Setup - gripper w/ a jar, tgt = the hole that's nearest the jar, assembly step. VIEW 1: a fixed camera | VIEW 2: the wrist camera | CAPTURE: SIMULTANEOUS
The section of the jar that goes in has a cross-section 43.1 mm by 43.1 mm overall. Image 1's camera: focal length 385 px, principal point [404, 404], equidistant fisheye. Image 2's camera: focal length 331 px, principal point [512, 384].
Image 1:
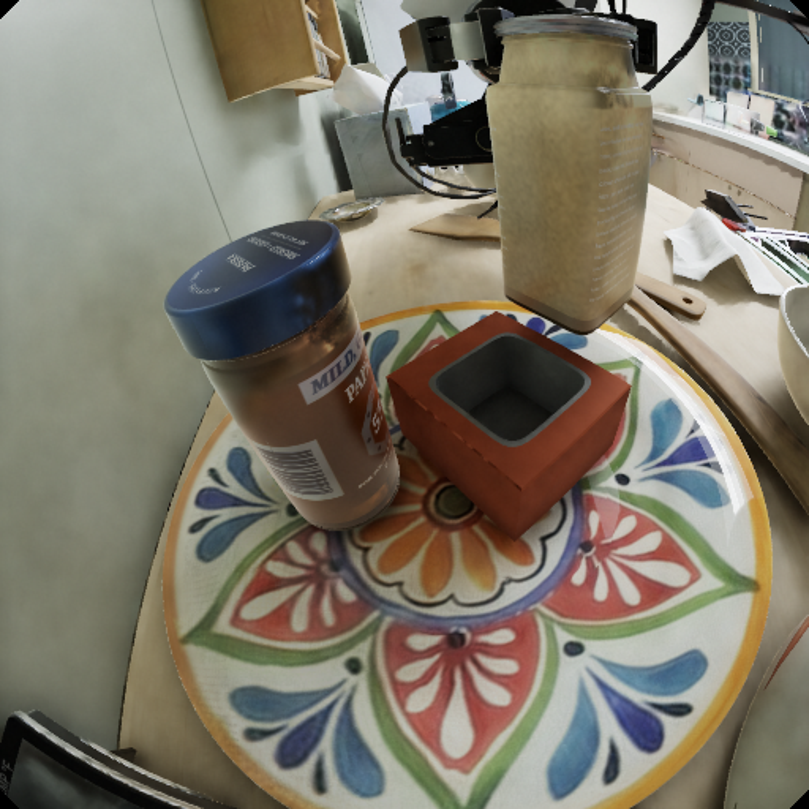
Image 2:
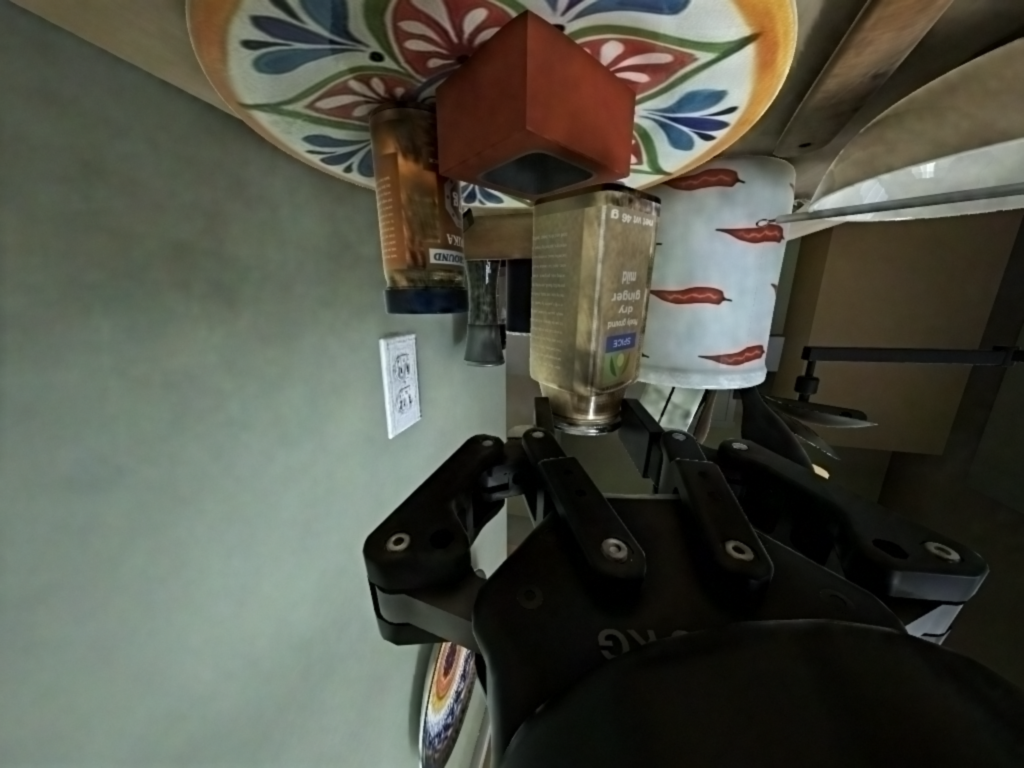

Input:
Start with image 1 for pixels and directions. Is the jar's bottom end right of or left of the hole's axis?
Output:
Right

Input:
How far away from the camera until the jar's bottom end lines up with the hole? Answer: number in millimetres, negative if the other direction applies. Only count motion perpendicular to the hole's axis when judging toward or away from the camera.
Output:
-34.4

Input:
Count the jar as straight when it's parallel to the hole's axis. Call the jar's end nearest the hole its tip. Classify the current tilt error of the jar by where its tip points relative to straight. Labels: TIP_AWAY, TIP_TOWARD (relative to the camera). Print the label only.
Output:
TIP_AWAY

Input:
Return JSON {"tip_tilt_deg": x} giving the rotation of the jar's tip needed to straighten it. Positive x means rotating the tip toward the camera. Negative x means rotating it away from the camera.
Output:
{"tip_tilt_deg": 4}

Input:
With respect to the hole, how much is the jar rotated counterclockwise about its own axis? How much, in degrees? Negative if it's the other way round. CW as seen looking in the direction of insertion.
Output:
+1
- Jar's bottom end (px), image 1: [569, 295]
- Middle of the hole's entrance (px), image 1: [510, 380]
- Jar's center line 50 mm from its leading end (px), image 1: [574, 177]
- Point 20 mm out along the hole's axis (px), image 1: [510, 338]
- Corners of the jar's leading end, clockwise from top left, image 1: [497, 297], [556, 259], [636, 295], [585, 343]
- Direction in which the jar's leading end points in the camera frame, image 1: [0.20, 0.64, 0.74]
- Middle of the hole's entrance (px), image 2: [536, 177]
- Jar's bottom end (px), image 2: [596, 198]
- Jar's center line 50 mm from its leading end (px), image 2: [587, 314]
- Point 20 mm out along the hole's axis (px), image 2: [535, 219]
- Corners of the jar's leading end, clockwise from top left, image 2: [527, 199], [611, 178], [667, 198], [587, 212]
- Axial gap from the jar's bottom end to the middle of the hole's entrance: 19.0 mm
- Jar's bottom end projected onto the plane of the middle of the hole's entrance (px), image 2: [599, 149]
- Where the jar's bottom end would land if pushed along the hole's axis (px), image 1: [566, 332]

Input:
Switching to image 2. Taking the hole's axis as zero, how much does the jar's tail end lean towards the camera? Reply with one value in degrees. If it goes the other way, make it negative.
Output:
-4

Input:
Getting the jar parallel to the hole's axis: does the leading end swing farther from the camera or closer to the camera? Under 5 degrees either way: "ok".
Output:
ok

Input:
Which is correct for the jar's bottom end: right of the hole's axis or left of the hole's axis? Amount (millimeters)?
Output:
Right, 28.9 mm

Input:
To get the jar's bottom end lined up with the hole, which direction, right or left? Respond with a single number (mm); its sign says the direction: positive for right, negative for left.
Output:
-28.9
